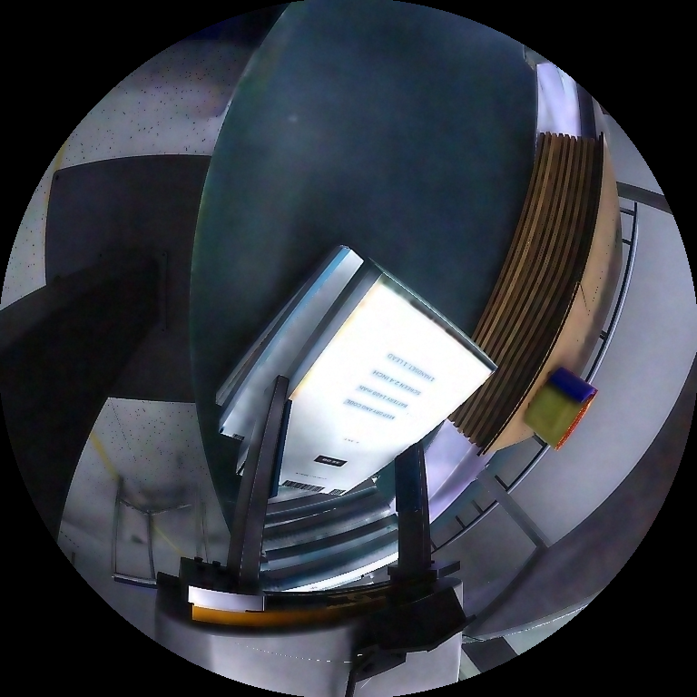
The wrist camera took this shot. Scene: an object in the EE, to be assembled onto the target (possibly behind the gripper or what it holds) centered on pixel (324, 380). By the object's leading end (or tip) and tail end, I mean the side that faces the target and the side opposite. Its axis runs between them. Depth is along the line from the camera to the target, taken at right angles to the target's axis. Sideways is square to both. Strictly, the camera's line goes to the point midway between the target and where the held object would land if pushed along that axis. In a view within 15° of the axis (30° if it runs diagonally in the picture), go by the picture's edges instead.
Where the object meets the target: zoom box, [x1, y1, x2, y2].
[180, 130, 560, 510]
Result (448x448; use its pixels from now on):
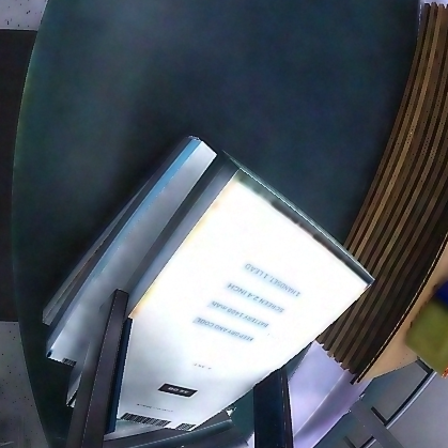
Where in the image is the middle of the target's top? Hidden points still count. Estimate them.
(170, 295)
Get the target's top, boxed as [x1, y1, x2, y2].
[44, 139, 292, 388]
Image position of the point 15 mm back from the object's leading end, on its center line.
(201, 346)
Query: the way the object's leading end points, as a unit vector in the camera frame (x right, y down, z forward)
[-0.15, -0.56, 0.82]
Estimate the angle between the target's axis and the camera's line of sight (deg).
40
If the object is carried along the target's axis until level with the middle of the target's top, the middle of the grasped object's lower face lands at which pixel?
(179, 294)
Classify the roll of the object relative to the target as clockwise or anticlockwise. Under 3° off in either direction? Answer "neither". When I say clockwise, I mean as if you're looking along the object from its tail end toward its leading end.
Anticlockwise
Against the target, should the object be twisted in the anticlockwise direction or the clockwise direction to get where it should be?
clockwise
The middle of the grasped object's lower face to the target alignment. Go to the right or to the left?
Left
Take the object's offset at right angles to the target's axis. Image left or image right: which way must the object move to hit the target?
Image left
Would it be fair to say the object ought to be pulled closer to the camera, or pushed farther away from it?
pulled
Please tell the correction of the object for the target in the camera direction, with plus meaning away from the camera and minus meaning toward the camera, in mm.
-2.5 mm
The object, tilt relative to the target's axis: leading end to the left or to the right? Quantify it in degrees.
14° right
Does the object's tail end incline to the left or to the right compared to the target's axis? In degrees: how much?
14° left
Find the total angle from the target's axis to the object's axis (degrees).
14
